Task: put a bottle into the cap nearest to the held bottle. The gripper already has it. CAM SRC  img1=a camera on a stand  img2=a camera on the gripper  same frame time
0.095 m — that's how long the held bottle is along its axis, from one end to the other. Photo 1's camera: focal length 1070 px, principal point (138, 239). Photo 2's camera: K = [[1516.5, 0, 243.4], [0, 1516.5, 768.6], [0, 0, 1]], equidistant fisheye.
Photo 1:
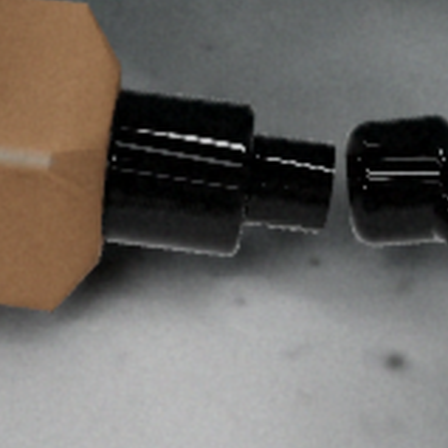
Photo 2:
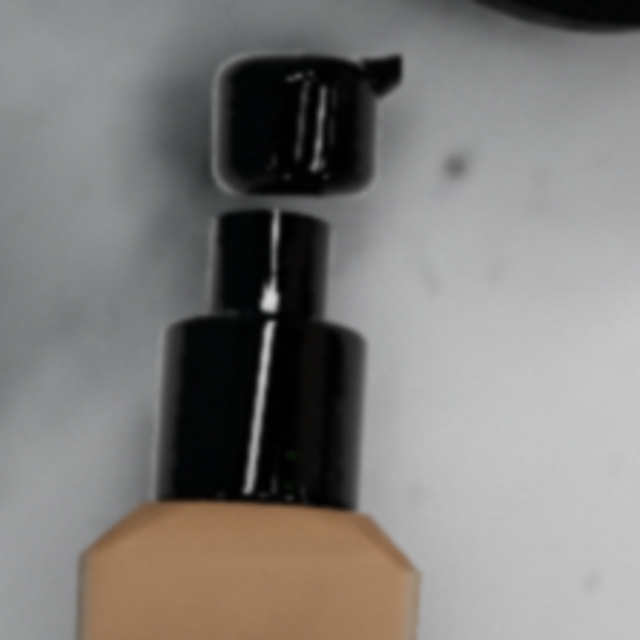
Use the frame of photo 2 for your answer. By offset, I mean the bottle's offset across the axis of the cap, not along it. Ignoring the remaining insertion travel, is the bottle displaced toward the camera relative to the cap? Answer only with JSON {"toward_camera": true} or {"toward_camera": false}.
{"toward_camera": false}
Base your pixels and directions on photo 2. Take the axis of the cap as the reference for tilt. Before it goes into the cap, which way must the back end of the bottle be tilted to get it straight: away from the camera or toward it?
The back end must be tilted 16° away from the camera.
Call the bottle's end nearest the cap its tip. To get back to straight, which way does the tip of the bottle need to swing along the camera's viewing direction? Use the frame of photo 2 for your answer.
Toward the camera
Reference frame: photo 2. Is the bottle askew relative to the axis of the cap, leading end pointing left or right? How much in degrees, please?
1° right
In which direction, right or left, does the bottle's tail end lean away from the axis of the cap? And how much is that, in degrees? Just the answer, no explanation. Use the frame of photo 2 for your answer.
1° left
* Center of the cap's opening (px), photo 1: (350, 184)
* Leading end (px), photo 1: (327, 188)
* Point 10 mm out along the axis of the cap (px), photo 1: (267, 192)
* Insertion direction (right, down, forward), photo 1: [0.97, -0.08, -0.24]
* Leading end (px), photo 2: (272, 225)
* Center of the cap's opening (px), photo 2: (293, 195)
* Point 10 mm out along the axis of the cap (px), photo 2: (290, 302)
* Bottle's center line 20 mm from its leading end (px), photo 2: (260, 436)
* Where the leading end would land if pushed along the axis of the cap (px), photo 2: (273, 194)
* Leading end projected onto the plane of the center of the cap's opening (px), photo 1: (351, 185)
